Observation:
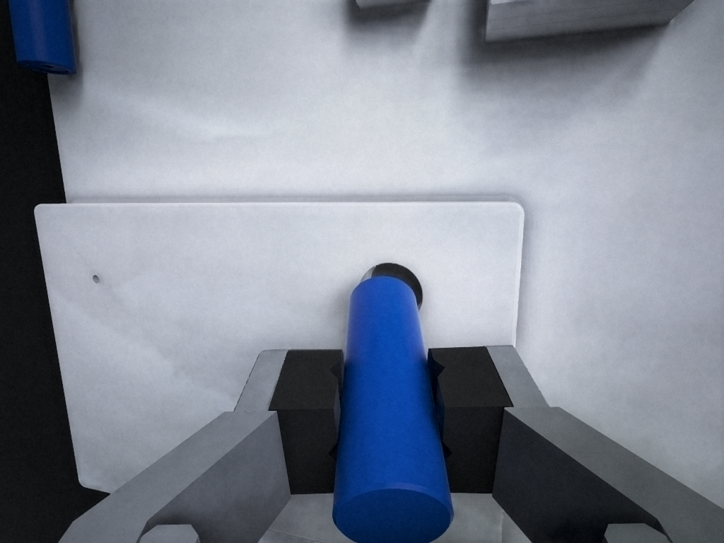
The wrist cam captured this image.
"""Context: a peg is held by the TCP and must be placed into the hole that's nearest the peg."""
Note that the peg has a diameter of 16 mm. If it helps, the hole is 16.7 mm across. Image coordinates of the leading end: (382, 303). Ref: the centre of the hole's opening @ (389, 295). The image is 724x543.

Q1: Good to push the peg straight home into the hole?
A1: No. Tilt the peg's rear end 13° left and 20° up in the image, pivoting on its leading end. Then push it straight in.

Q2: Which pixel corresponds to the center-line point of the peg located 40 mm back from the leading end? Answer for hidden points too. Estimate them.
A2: (389, 457)

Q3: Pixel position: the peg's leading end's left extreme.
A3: (349, 305)

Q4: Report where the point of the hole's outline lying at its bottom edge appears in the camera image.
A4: (389, 326)

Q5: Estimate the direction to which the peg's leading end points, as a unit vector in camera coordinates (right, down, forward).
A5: [0.02, -0.51, 0.86]

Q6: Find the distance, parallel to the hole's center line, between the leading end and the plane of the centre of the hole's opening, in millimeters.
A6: 7.9 mm

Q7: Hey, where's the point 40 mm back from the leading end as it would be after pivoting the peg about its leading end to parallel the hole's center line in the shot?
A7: (323, 377)

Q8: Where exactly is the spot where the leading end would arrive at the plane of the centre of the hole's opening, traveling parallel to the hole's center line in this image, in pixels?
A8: (388, 295)
